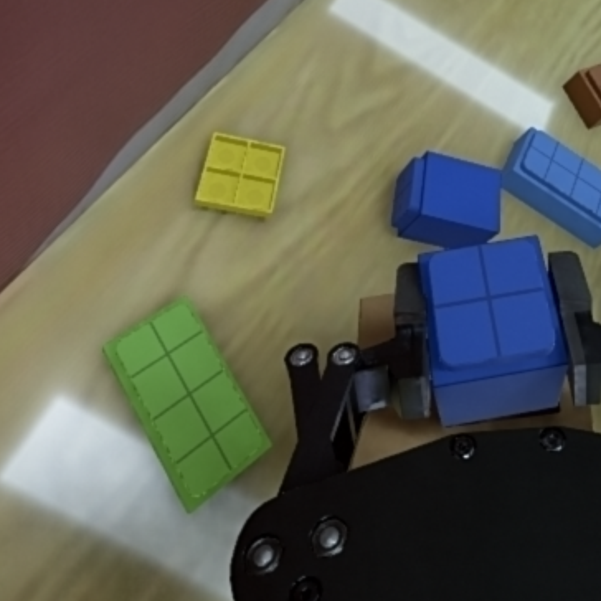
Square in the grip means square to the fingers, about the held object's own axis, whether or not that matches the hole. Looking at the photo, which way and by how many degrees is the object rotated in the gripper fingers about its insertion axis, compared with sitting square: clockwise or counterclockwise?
counterclockwise, 5°
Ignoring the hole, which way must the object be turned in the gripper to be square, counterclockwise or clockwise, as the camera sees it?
It must be turned clockwise in the gripper.
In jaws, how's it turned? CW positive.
-5°
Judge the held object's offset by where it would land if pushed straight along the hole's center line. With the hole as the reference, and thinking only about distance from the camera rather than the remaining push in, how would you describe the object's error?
Closer to the camera than the target
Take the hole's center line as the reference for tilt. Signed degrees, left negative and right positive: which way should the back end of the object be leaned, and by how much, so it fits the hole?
-6°
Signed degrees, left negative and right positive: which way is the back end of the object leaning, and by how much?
+6°
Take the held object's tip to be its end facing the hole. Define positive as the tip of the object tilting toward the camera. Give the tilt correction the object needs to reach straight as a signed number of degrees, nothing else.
9
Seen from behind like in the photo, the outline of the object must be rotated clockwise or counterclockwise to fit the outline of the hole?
clockwise
